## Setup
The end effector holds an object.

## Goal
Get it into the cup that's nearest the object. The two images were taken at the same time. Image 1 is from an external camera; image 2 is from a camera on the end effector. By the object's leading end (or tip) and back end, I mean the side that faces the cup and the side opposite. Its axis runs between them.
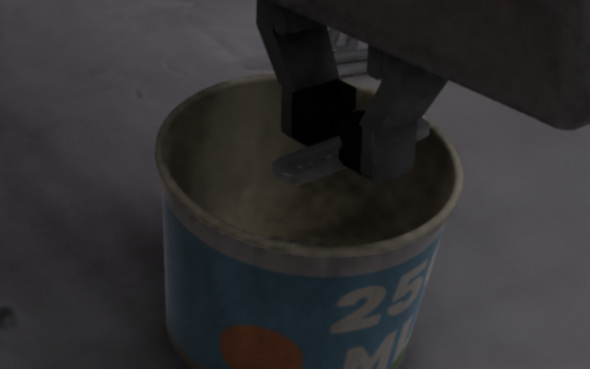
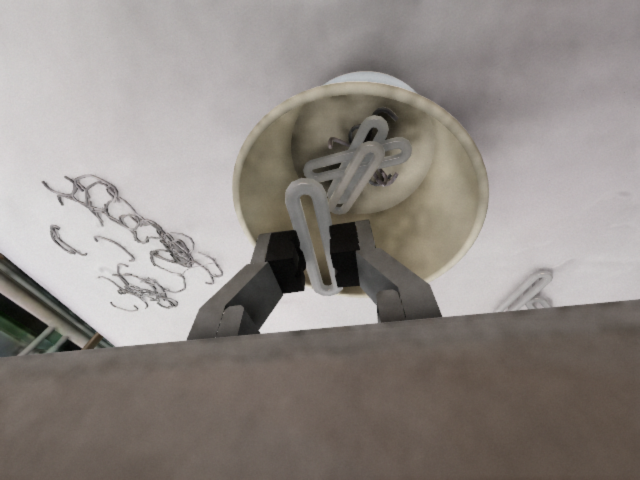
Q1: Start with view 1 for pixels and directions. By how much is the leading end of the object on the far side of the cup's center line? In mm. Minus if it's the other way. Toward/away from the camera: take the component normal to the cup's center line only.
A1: -4.8

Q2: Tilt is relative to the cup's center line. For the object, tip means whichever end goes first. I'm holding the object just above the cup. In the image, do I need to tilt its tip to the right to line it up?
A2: No

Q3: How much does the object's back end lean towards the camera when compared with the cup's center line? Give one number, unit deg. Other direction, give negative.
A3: -8

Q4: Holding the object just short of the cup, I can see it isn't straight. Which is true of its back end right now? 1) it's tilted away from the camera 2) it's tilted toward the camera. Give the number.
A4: 1

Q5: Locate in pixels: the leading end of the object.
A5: [352, 153]

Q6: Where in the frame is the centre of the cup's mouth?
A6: [310, 154]

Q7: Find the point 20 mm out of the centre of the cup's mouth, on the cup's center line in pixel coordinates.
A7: [317, 99]

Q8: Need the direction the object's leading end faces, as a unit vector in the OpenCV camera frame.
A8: [-0.02, 0.89, 0.46]

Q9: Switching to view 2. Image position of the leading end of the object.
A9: [318, 244]

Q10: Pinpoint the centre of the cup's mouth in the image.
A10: [349, 223]

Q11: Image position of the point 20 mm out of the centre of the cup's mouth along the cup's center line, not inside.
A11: [344, 259]

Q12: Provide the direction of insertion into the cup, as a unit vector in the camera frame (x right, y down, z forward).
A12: [0.17, -0.65, 0.74]

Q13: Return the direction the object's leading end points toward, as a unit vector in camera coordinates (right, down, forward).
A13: [0.01, -0.66, 0.75]

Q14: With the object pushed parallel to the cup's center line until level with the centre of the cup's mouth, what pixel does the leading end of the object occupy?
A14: [320, 235]

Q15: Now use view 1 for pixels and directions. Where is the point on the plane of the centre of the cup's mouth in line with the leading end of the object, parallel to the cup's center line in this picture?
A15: [350, 169]

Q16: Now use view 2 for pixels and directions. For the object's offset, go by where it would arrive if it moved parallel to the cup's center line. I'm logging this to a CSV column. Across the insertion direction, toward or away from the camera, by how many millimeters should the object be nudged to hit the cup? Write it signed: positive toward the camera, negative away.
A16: 9.0
